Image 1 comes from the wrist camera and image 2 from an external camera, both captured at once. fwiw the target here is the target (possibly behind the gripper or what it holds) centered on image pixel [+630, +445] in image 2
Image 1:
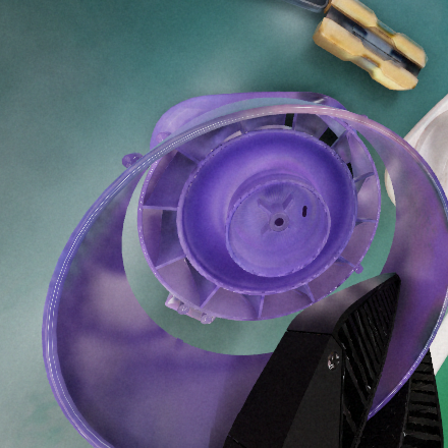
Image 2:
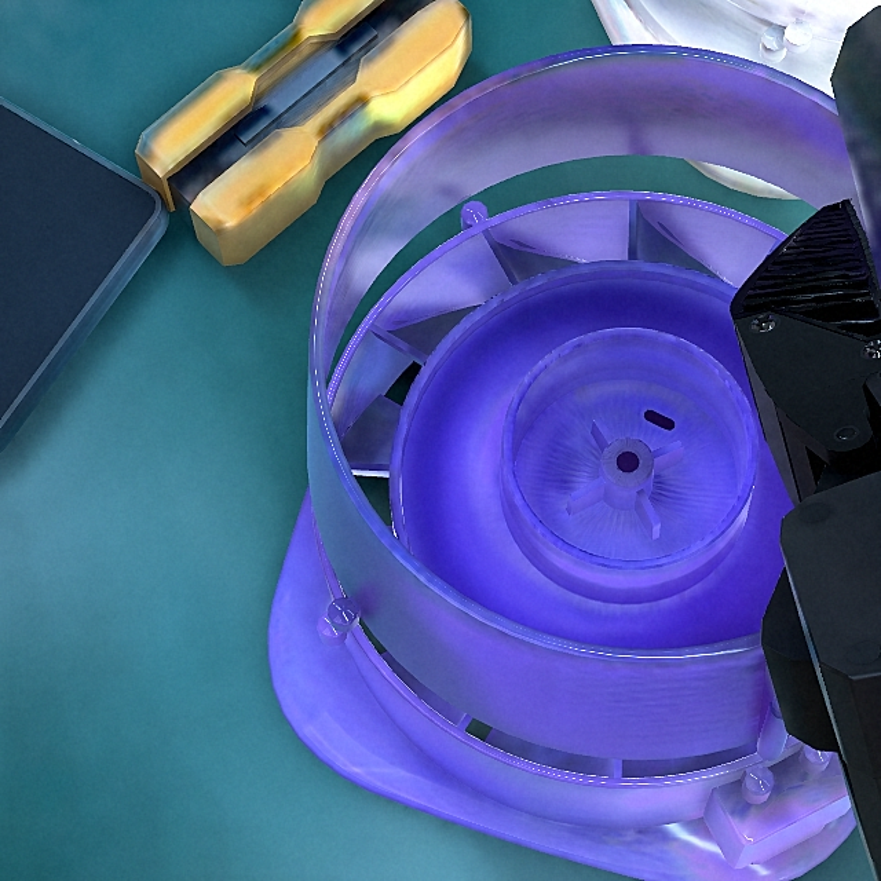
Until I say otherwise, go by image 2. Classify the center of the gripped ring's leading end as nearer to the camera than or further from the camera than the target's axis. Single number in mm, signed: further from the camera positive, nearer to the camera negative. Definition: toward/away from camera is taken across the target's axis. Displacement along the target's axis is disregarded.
0.3
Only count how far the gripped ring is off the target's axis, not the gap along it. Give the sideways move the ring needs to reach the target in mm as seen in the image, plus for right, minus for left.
-0.8 mm
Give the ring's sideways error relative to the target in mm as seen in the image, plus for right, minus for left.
+0.8 mm
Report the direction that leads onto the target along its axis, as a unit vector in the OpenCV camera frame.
[0.02, 0.34, 0.94]
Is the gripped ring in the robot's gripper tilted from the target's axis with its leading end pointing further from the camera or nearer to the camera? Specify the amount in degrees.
1° nearer
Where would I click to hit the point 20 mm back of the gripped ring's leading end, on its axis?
(639, 400)
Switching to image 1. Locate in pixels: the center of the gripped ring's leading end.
(283, 234)
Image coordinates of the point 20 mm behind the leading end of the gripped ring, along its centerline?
(289, 254)
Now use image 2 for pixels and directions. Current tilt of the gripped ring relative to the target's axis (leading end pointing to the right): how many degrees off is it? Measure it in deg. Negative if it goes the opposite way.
1
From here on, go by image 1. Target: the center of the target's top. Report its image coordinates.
(281, 229)
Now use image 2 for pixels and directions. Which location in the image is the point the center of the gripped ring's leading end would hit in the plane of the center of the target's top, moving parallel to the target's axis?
(634, 444)
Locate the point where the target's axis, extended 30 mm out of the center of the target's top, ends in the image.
(637, 390)
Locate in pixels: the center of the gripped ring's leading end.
(635, 439)
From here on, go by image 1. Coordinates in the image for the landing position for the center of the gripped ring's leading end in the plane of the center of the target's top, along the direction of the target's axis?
(282, 231)
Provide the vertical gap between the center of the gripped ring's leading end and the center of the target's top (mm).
3.3
